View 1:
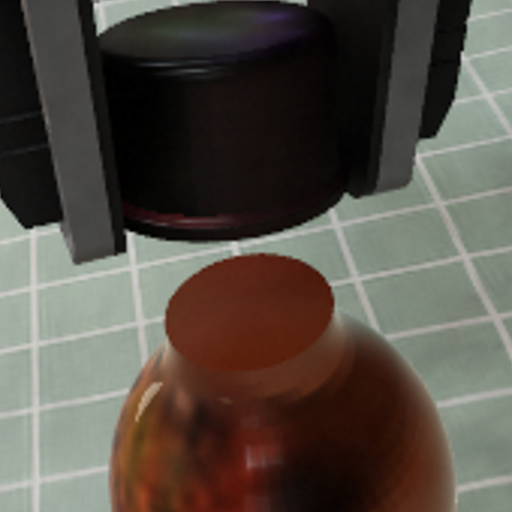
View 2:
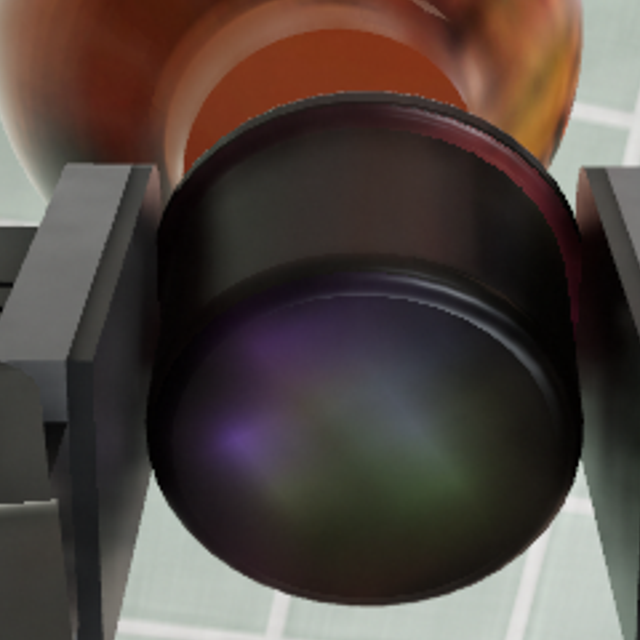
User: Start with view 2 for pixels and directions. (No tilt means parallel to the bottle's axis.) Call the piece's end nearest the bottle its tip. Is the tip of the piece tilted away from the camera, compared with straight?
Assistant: No
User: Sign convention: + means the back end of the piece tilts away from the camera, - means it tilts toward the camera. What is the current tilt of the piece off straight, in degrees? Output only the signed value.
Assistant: +8.1
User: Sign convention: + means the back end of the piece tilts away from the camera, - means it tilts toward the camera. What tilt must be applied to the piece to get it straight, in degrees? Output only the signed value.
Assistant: -8.1
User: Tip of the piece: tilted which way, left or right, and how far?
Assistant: 10.9° to the right
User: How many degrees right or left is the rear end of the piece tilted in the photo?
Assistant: 10.9° left.
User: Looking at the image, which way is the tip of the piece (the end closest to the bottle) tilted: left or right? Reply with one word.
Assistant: right
